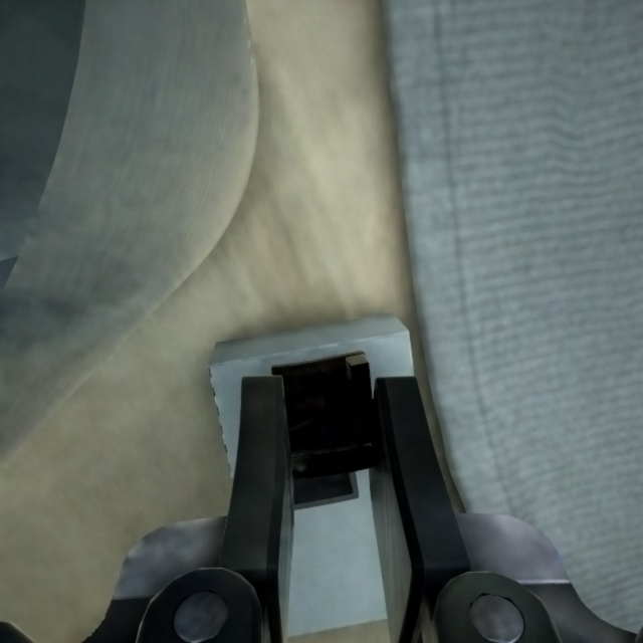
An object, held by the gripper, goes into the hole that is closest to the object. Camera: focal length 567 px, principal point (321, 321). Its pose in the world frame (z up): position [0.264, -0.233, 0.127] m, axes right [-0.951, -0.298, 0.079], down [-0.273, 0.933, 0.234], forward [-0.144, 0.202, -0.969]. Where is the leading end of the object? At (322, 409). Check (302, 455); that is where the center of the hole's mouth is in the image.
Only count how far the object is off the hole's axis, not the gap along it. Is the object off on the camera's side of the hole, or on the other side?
the camera's side
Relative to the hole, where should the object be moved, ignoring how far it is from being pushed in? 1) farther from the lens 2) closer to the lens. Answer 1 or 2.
1
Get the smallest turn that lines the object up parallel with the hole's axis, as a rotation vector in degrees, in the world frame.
[-1, 1, 0]
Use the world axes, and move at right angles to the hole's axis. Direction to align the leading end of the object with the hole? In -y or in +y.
+y
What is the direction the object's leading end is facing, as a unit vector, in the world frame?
[0.01, 0.01, -1.00]
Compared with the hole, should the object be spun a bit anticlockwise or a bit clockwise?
anticlockwise
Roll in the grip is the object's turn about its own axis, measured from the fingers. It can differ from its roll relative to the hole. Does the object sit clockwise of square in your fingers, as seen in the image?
No
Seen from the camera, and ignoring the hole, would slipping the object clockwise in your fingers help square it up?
Yes
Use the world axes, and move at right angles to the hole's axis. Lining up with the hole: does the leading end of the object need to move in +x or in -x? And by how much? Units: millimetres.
-x, 1.6 mm
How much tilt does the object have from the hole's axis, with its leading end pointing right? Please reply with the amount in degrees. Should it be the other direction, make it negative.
-1
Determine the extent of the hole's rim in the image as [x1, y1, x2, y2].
[249, 399, 353, 509]
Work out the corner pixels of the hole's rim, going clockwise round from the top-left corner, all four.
(249, 415), (338, 399), (353, 494), (268, 509)
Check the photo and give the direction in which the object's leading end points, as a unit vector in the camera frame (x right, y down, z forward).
[-0.10, -0.23, 0.97]
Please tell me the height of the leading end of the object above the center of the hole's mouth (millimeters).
12.7 mm
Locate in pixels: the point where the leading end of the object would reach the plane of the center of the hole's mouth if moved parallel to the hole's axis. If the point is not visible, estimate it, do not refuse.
(317, 386)
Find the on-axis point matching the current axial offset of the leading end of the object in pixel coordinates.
(305, 486)
